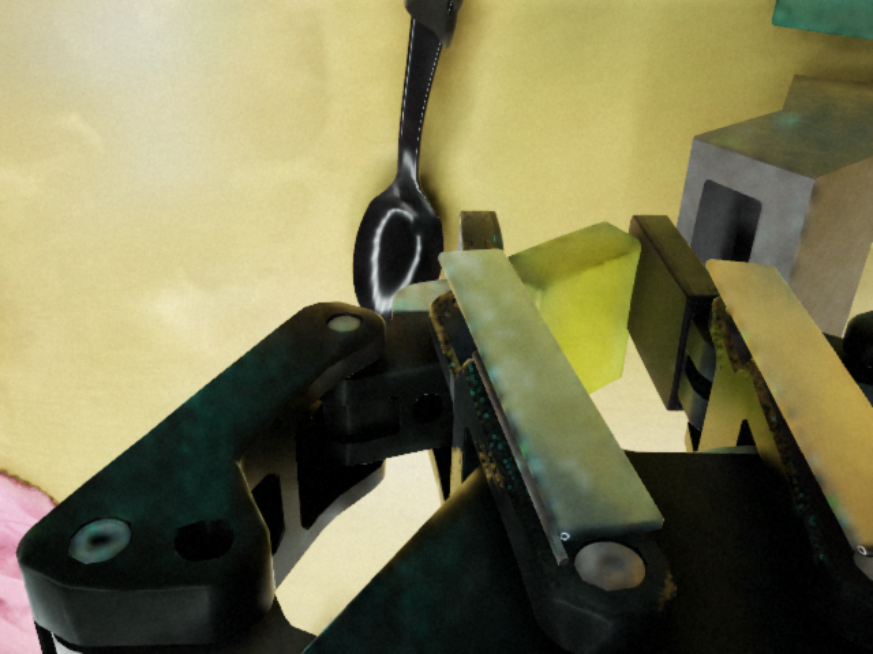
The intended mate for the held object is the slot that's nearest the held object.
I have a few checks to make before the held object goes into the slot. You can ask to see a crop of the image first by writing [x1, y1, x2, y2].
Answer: [510, 90, 810, 390]
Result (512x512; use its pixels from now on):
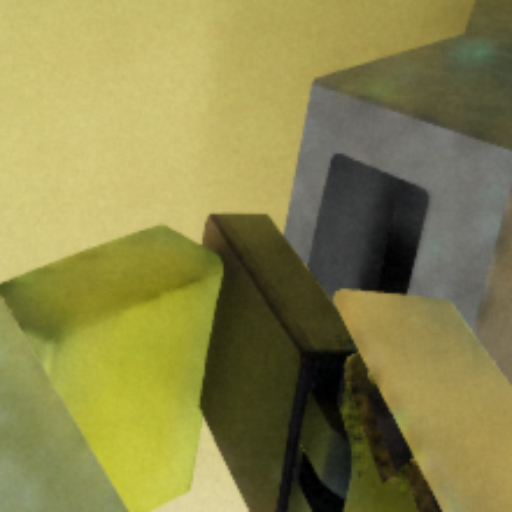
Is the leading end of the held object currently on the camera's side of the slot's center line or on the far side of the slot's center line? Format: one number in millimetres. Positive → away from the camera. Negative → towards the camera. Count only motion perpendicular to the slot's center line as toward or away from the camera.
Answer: 6
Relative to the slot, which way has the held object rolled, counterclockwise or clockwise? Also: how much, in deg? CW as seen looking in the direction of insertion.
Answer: clockwise, 2.3°
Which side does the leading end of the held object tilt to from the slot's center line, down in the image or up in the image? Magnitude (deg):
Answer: up, 1.5°
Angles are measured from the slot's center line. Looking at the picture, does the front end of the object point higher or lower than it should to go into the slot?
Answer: higher
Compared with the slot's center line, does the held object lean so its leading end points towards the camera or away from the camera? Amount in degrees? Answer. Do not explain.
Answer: towards, 1.4°
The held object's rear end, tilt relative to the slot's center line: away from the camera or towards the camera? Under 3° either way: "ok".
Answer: ok
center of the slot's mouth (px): (351, 301)
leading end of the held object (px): (178, 358)
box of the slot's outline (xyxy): [281, 150, 432, 444]
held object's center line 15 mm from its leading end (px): (89, 400)
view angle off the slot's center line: 38.9°
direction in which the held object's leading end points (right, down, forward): [0.78, -0.34, 0.52]
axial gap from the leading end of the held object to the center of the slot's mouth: 24 mm
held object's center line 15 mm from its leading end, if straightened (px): (89, 396)
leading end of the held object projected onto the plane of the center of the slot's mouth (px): (307, 302)
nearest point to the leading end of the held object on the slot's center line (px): (221, 358)
